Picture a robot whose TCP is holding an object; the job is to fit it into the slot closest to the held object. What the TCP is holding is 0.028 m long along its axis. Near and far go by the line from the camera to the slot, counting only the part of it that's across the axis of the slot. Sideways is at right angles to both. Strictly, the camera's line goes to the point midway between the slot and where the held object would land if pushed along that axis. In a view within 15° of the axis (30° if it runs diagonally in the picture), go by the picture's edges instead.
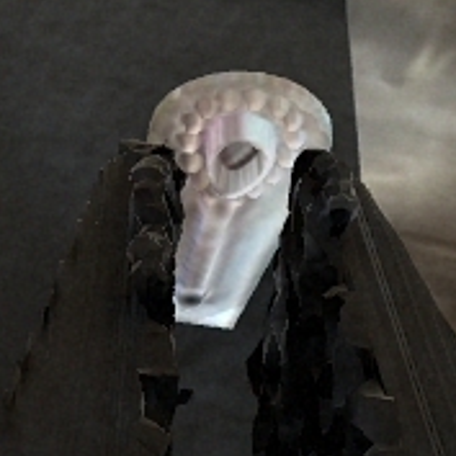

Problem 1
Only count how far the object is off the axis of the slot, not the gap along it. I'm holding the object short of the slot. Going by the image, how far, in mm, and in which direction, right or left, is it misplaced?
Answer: 1.4 mm, right

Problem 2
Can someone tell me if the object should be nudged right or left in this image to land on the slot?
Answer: It should be nudged left.

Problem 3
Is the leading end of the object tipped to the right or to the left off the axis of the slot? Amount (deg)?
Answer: 4° right

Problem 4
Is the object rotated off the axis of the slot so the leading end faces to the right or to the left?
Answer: Right

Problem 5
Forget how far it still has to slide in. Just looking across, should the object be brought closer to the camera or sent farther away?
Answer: closer

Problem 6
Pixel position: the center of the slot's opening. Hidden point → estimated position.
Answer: (121, 394)

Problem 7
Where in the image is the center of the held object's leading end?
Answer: (178, 317)

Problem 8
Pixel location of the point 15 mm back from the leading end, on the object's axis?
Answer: (218, 203)

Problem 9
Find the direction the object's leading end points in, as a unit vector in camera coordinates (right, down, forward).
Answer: [-0.16, 0.68, 0.71]

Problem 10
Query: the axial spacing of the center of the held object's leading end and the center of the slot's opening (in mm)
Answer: 10.7

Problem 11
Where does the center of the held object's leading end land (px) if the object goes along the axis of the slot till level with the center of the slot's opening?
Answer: (145, 383)
